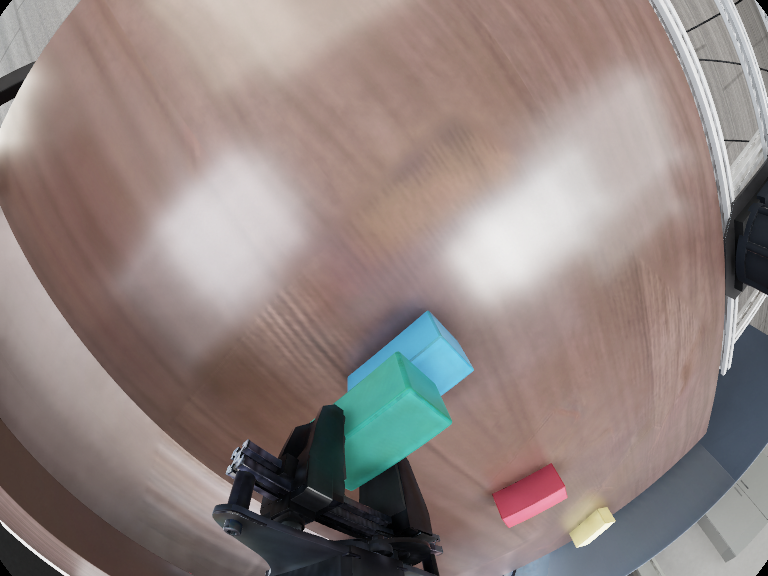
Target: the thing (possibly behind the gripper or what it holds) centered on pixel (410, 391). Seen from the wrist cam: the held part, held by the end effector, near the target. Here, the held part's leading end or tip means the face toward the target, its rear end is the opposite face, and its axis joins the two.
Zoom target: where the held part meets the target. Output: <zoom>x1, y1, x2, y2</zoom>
<zoom>150, 190, 470, 510</zoom>
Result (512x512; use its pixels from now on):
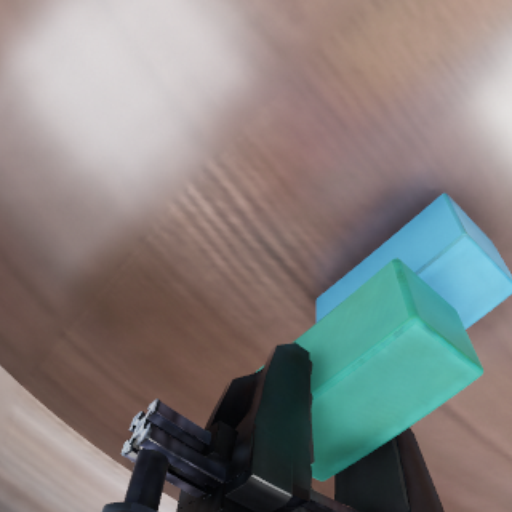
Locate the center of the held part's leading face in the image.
[352, 345]
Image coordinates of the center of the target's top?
[417, 322]
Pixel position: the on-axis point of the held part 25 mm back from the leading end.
[361, 404]
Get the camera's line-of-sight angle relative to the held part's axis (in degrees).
40 deg
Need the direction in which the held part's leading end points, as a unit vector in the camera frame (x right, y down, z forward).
[-0.13, -0.33, 0.94]
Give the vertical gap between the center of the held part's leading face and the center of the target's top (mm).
3.0 mm
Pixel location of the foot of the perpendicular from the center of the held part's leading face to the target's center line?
[418, 329]
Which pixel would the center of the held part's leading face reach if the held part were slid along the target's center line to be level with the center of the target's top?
[352, 338]
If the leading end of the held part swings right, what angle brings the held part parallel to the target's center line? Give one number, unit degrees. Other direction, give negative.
2
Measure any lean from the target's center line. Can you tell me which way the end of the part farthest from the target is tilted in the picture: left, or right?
Right
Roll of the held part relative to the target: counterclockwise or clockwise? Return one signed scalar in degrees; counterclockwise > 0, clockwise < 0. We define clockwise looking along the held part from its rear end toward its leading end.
0
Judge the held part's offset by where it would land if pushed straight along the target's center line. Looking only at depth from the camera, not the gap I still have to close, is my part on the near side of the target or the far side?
It's on the far side.
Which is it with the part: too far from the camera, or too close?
Too far from the camera, 2.2 mm.
